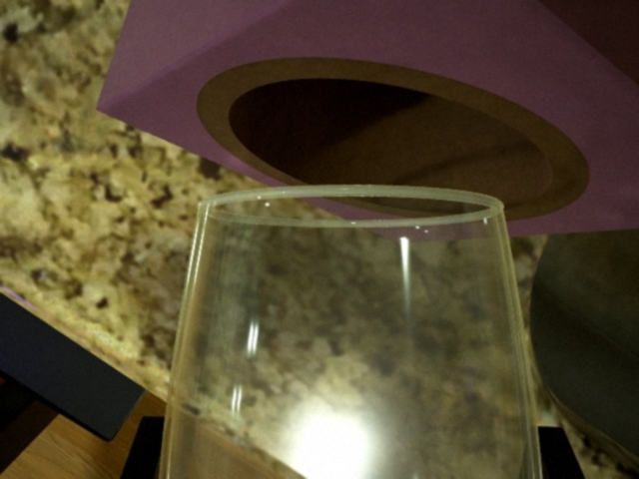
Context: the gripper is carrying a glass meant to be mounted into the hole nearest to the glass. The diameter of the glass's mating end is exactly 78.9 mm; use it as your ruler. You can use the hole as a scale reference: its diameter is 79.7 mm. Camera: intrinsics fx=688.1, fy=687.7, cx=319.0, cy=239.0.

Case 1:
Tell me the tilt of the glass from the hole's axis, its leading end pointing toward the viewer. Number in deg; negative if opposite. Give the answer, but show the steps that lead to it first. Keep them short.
If it were straight, the glass would be seen about 74° from end-on
It's seen about 83° from end-on
Its tail end leans 83 - 74 = 9° away from the viewer, so its leading end points toward the viewer
So: 9
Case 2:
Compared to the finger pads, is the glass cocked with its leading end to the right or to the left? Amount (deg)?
2° left
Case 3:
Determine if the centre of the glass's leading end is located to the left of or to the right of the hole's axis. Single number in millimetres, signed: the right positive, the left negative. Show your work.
Leading end at [349, 206], hole at [384, 158]
Gap along the axis ≈ 16.9 mm
Pushed straight in, it lands at [364, 138]
Its miss has a component of 24.0 px to the left
Scale that way ≈ 4.14 px/mm
Offset = 24.0 / 4.14 = 5.8 mm
So: -5.8
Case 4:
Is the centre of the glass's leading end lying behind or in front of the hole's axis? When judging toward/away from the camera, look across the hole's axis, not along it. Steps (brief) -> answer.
Leading end at [349, 206], hole at [384, 158]
Gap along the axis ≈ 16.9 mm
Pushed straight in, it lands at [364, 138]
Its miss has a component of 15.2 px toward the viewer
Scale that way ≈ 1.51 px/mm
Offset = 15.2 / 1.51 = 10.1 mm
So: in front
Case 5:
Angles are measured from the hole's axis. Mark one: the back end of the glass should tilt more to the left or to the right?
left
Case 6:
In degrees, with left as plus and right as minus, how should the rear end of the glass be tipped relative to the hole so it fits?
+13°
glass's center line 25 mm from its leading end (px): [349, 315]
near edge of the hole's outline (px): [404, 87]
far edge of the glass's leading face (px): [343, 220]
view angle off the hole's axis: 69°
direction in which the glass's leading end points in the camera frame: [0.00, -1.00, 0.07]
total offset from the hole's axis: 11.6 mm
